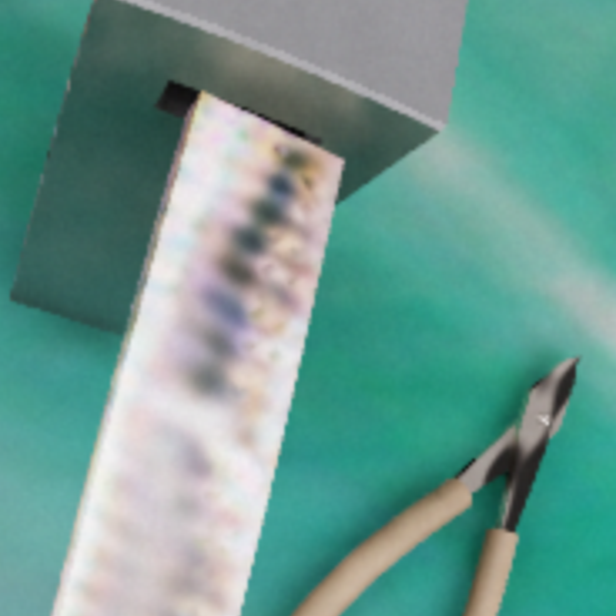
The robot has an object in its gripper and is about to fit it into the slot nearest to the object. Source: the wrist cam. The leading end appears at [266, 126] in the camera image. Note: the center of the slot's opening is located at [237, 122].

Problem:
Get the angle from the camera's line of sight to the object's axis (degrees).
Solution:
66°
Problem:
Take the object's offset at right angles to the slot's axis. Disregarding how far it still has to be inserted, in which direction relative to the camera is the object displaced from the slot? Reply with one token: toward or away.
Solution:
toward
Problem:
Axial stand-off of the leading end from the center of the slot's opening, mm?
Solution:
1.4 mm
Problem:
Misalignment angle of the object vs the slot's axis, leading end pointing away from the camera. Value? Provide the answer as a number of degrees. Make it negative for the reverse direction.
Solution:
-4
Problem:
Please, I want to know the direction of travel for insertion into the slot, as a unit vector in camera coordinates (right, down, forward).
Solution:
[0.26, -0.96, 0.12]
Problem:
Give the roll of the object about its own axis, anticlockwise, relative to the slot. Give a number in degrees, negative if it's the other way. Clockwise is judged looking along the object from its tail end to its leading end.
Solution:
0
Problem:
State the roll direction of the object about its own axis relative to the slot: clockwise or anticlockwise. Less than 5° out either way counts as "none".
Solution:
none
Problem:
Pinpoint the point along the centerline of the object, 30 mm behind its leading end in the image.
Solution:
[168, 506]
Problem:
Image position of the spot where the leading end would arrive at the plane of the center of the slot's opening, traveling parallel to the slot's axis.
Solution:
[270, 111]
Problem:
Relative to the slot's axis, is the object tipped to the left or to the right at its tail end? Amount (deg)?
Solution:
right, 1°
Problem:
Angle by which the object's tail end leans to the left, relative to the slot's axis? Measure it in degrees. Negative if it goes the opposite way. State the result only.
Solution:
-1
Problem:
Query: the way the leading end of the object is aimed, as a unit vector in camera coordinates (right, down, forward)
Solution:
[0.25, -0.97, 0.05]
